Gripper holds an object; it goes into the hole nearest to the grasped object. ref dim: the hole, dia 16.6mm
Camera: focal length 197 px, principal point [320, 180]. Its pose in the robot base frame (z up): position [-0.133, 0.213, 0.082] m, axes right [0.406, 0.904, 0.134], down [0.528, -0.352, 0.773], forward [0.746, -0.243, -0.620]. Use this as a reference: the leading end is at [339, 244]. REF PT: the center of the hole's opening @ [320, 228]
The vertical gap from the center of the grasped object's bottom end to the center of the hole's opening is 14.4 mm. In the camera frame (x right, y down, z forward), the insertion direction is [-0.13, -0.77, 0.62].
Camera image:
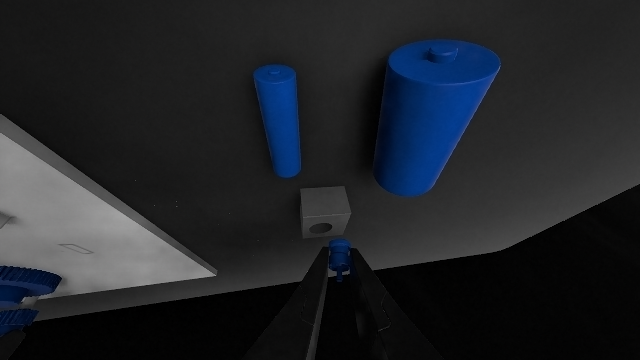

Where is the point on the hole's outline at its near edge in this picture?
[319, 223]
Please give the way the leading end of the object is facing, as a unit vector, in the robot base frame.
[0.18, 0.14, -0.97]
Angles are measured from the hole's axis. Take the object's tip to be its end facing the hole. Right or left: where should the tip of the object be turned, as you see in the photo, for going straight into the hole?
left
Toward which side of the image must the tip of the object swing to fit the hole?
Left
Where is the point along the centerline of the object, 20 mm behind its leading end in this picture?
[339, 276]
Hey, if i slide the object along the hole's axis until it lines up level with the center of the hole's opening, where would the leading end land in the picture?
[335, 223]
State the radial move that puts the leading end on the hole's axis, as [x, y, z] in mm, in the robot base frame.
[0.4, -11.2, 0.0]
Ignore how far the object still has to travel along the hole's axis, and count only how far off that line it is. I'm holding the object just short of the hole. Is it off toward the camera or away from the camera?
It's off toward the camera.
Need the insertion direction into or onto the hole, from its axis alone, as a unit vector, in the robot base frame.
[0.00, 0.00, -1.00]
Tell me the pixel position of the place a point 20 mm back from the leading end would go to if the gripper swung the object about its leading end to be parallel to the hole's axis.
[346, 277]
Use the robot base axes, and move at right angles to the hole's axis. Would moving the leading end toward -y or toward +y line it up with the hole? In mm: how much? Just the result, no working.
-y, 11.2 mm
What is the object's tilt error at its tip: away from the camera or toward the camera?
The tip is off by 8° away from the camera.
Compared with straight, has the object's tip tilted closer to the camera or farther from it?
Farther from the camera.
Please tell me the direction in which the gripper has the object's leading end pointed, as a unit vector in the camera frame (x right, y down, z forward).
[0.07, -0.70, 0.71]
